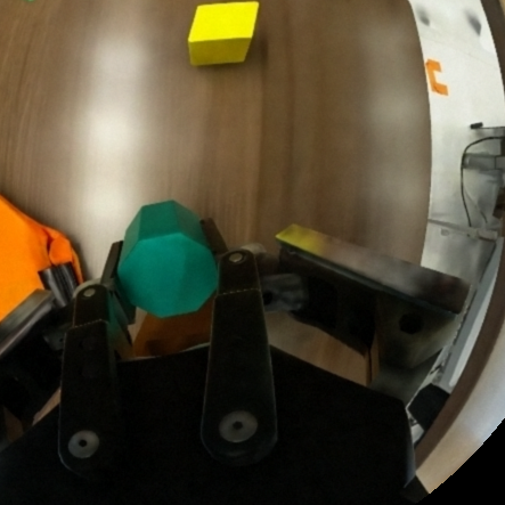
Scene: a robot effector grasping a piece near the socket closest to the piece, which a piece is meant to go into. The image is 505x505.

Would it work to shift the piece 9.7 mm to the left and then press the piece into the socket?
Not yet. Swing the piece's back end 15° away from the viewer, pivoting on its leading end. Twist it 8° clockwise, as seen from its back end. Then make that move, and guide it straight in.

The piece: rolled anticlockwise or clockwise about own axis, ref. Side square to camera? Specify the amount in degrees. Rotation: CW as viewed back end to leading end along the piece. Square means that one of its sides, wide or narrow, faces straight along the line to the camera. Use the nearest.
4° clockwise

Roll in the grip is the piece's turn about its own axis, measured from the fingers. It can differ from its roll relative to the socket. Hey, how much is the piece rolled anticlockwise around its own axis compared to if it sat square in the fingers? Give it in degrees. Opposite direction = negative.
1
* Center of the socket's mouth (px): (176, 358)
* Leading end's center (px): (175, 288)
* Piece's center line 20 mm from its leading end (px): (166, 252)
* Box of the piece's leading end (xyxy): [155, 263, 200, 319]
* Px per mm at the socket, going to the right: 1.9
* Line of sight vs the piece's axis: 54°
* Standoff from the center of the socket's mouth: 39.4 mm
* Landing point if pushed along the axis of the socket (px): (194, 353)
